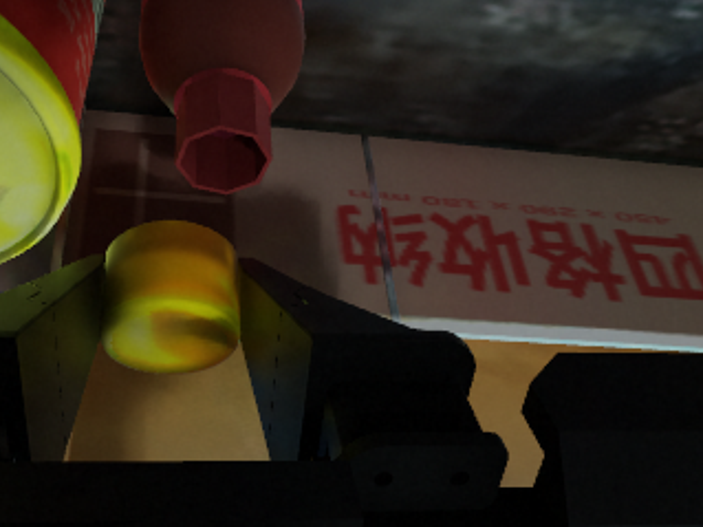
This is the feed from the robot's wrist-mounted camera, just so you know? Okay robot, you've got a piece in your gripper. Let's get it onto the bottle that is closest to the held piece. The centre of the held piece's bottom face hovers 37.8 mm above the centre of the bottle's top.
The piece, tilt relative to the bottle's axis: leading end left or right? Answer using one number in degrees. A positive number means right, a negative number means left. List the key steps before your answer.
Leading end at [172, 256]
20 mm back along its center line: [170, 321]
If it were straight, that would be at [169, 321]
The difference has a component of 0.8 px right
At about 4.09 px/mm, that's 0.8 / 4.09 = 0.2 mm
Its tail end leans asin(0.2 / 20) = 1° that way, so its leading end points left
Final answer: -1

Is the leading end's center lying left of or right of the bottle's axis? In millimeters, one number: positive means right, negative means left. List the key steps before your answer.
Leading end at [172, 256], bottle at [223, 161]
Gap along the axis ≈ 37.8 mm
Pushed straight on, it lands at [176, 153]
Its miss has a component of 46.9 px left
Scale that way ≈ 3.42 px/mm
Offset = 46.9 / 3.42 = 13.7 mm
Final answer: -13.7

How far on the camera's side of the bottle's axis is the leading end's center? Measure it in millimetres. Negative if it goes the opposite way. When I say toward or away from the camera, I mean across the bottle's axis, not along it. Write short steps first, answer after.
Leading end at [172, 256], bottle at [223, 161]
Gap along the axis ≈ 37.8 mm
Pushed straight on, it lands at [176, 153]
Its miss has a component of 7.5 px closer to the camera
Scale that way ≈ 2.42 px/mm
Offset = 7.5 / 2.42 = 3.1 mm
Final answer: 3.1

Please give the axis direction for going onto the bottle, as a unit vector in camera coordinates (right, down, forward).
[-0.01, -0.80, 0.60]

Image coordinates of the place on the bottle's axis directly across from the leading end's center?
[224, 264]
